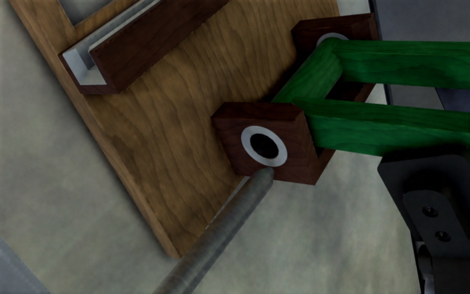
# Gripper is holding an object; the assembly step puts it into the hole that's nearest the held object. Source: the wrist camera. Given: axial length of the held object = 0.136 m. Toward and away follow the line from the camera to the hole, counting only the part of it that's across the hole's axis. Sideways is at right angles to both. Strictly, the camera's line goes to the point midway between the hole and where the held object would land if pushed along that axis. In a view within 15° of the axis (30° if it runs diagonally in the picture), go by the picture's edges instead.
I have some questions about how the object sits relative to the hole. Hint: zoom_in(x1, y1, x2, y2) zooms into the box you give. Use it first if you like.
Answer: zoom_in(200, 110, 350, 260)
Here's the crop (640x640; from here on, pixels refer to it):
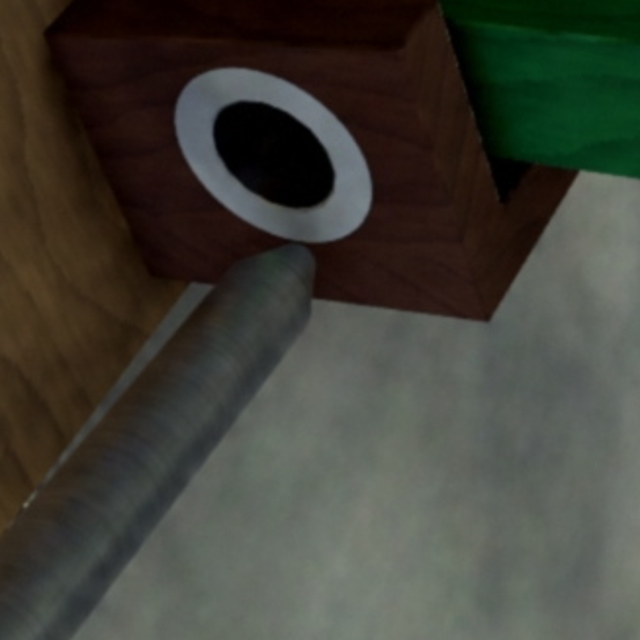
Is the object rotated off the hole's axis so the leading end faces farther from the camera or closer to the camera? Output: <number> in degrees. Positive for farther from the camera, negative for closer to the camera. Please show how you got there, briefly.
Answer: If it were straight, the object would be seen about 54° from end-on
It's seen about 38° from end-on
Its rear end leans 54 - 38 = 16° closer to the camera, so its leading end points farther from the camera
So: +16
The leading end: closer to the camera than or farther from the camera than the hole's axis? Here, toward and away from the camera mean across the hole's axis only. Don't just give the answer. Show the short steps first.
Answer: Leading end at (298,258), hole at (272,155)
Gap along the axis ≈ 3.2 mm
Pushed straight in, it lands at (314,237)
Its miss has a component of 41.2 px farther from the camera
Scale that way ≈ 6.39 px/mm
Offset = 41.2 / 6.39 = 6.4 mm
So: Farther
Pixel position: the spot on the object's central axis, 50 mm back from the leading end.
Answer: (45,575)
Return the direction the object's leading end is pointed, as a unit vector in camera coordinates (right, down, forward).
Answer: [0.45, -0.44, 0.78]
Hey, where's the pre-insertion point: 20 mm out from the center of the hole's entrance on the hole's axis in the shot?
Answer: (164,296)
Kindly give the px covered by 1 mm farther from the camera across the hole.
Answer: 6.6
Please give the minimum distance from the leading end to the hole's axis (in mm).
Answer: 10.1 mm
